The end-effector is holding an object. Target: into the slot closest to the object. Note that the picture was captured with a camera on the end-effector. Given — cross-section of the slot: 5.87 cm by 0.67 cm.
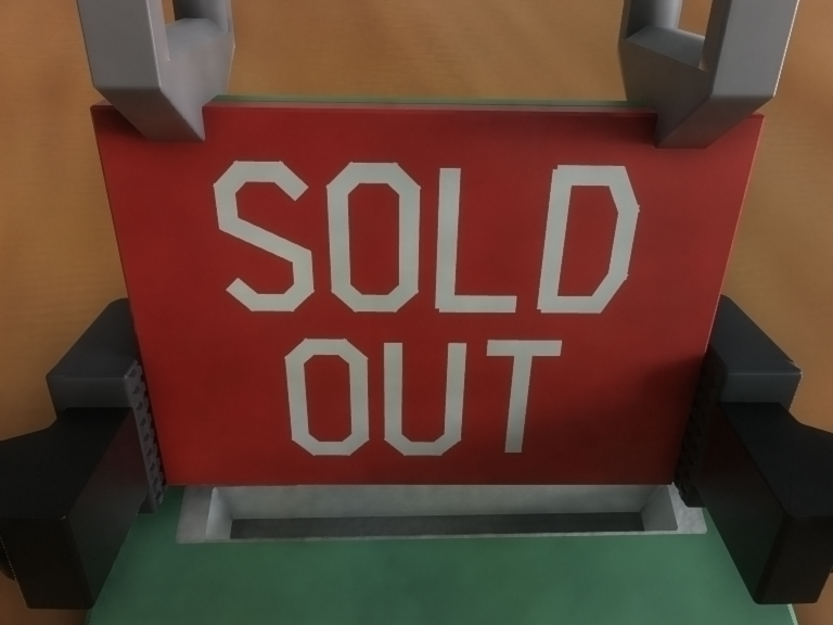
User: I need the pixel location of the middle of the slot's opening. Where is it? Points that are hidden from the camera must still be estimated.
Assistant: (442, 508)

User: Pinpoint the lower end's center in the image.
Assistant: (420, 469)

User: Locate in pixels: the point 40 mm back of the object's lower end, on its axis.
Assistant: (429, 126)

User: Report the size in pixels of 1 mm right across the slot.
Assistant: 7.9

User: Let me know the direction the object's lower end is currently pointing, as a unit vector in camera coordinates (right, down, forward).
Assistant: [-0.02, 0.88, 0.47]

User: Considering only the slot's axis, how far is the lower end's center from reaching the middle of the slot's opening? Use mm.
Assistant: 8.4 mm

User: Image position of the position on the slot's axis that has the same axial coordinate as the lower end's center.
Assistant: (445, 482)

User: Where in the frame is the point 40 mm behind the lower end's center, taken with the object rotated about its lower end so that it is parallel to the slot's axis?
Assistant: (429, 239)

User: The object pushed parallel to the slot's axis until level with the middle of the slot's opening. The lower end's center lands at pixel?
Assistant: (419, 495)

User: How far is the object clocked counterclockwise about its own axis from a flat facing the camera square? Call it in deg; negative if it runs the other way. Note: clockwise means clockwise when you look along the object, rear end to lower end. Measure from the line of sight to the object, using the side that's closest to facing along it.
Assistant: 2

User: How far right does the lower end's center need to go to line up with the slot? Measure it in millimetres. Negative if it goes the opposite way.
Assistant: 3.0

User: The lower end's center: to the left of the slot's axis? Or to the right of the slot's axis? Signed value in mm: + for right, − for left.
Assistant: -3.0

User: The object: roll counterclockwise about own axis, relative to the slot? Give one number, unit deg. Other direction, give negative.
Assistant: -1

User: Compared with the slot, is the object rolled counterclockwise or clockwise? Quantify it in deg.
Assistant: clockwise, 1°

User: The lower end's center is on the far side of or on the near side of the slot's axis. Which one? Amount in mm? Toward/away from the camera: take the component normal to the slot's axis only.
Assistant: far side, 1.4 mm

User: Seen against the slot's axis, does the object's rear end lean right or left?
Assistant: left

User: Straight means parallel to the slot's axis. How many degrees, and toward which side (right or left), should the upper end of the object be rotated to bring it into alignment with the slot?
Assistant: 2° to the right

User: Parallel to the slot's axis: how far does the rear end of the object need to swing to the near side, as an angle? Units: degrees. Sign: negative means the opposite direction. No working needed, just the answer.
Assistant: 26
